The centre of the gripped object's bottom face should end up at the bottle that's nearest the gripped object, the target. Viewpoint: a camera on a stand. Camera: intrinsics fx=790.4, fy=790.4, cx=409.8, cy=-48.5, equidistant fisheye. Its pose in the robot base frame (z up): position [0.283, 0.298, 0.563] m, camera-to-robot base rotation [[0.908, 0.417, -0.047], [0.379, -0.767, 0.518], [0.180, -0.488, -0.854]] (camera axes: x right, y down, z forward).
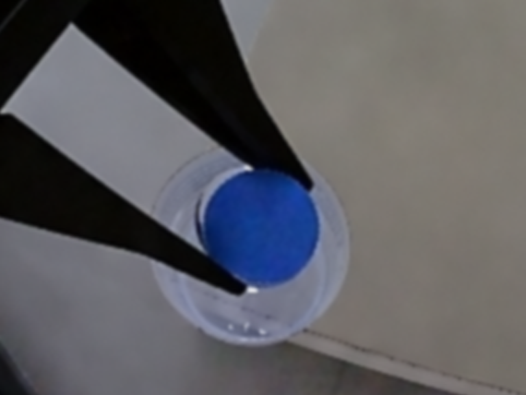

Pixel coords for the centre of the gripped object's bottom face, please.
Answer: (259, 231)
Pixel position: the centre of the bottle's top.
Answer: (247, 213)
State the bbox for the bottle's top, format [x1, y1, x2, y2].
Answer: [198, 166, 295, 260]
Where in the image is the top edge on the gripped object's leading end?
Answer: (262, 175)
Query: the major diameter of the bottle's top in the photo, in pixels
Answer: 97
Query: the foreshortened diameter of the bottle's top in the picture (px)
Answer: 92
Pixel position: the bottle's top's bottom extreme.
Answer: (244, 260)
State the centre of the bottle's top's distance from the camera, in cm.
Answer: 21.4 cm
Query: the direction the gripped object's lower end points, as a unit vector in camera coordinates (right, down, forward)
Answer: [-0.24, 0.46, 0.86]
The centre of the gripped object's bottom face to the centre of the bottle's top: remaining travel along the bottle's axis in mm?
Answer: Hard to tell when looking along the axis: probably 0 to 9 mm. A side view would settle it.
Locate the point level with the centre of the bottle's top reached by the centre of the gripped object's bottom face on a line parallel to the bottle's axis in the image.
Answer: (259, 234)
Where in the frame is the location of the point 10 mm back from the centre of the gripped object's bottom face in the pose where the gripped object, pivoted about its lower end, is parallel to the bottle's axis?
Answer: (259, 225)
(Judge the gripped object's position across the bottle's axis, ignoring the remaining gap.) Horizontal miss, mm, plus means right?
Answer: 4 mm
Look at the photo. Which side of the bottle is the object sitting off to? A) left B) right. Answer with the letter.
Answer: B
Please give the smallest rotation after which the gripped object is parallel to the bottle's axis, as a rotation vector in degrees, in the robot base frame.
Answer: [0, -4, 0]
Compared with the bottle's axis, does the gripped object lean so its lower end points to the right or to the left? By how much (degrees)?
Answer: 3.4° left
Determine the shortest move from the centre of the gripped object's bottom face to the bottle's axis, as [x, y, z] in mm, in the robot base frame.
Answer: [-5.5, 3.9, 0.0]
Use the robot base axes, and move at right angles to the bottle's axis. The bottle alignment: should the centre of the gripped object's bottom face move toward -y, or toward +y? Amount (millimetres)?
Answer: 4 mm +y
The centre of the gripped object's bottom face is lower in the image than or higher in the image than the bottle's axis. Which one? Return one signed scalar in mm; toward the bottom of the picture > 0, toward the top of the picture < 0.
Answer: 6
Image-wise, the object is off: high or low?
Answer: Low
